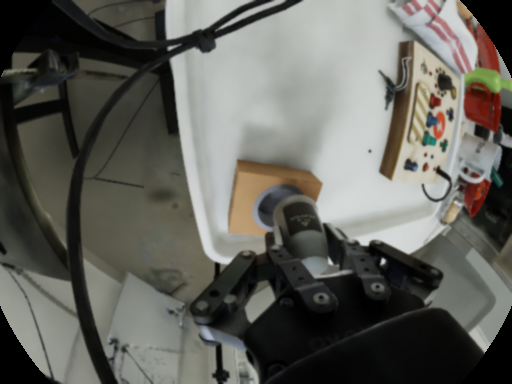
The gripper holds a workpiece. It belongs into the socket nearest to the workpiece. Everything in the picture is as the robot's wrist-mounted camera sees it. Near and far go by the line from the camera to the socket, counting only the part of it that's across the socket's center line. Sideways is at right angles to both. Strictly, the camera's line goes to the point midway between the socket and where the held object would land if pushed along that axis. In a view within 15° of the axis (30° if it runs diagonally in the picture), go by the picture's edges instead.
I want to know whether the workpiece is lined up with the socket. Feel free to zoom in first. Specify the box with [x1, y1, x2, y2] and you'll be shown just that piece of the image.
[220, 130, 360, 270]
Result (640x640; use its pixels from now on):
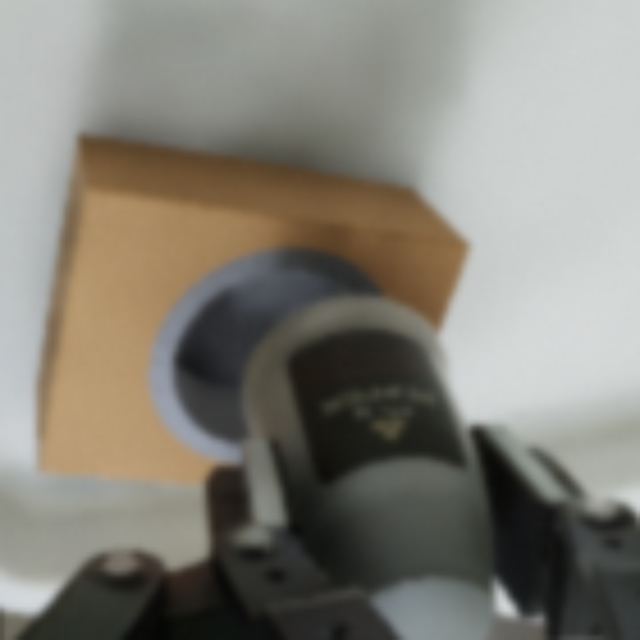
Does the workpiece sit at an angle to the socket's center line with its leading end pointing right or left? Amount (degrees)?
8° right
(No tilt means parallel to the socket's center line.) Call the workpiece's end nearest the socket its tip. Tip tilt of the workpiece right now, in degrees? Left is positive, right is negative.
-8°
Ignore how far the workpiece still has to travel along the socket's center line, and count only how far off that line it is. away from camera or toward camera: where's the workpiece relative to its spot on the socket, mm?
away from camera, 7 mm
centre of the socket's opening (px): [275, 364]
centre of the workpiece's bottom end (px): [345, 385]
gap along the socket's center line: 10 mm
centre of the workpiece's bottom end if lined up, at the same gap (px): [286, 388]
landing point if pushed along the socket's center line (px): [332, 361]
